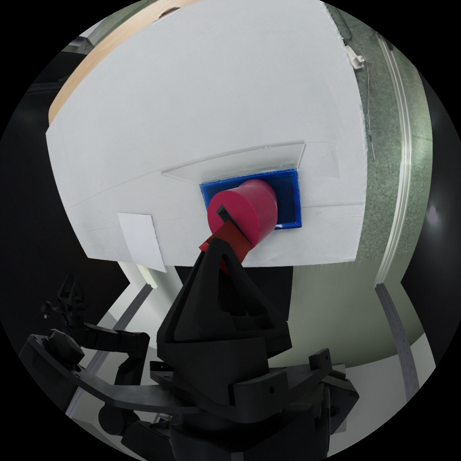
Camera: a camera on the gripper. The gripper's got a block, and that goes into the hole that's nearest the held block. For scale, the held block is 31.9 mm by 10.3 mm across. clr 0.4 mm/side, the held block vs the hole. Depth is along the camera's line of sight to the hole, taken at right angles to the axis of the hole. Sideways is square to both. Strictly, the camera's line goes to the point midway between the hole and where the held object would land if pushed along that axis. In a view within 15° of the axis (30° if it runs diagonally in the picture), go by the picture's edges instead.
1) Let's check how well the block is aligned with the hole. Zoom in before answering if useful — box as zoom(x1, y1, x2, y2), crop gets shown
zoom(190, 210, 290, 310)
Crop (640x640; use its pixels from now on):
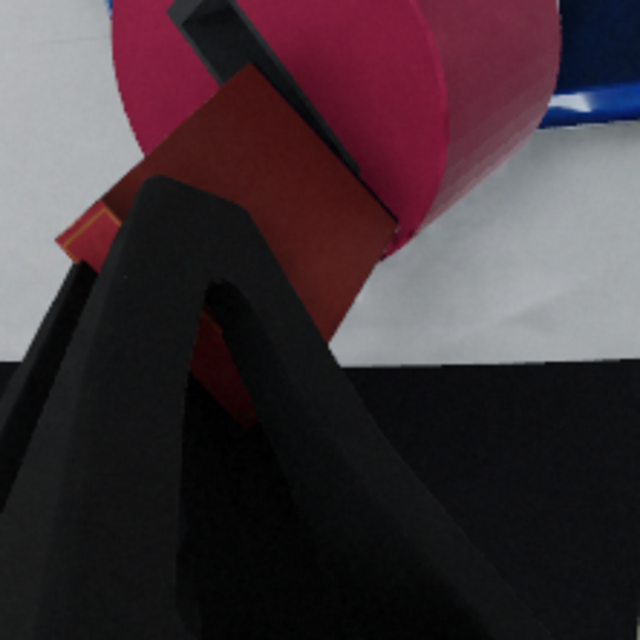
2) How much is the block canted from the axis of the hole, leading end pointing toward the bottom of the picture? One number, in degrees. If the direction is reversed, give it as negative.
-10
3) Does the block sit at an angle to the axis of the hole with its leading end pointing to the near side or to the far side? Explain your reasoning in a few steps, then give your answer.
Leading end at (305, 158)
10 mm back along its center line: (279, 190)
If it were straight, that would be at (263, 184)
The difference has a component of 9.5 px to the near side
At about 5.11 px/mm, that's 9.5 / 5.11 = 1.9 mm
Its back end leans asin(1.9 / 10) = 11° that way, so its leading end points to the far side
So: far side
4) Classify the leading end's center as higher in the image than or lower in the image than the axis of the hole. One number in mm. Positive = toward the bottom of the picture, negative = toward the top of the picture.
12.7
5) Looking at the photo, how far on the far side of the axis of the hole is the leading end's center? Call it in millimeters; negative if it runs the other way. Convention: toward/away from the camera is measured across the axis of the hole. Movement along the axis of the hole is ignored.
-7.4
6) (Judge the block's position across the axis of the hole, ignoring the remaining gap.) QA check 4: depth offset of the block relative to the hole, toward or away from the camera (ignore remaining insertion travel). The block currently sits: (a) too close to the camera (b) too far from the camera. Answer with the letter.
a
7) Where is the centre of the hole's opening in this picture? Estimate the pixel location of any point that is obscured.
(259, 87)
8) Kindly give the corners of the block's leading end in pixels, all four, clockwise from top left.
(210, 97), (254, 57), (402, 221), (354, 254)
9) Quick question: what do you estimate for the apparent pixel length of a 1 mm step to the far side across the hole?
4.7
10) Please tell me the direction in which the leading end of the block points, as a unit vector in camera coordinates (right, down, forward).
[0.39, -0.42, 0.82]
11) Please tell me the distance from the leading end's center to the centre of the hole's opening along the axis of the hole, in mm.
6.7
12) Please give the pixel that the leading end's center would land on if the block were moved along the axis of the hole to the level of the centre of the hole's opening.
(331, 143)
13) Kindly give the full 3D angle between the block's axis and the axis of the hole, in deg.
15
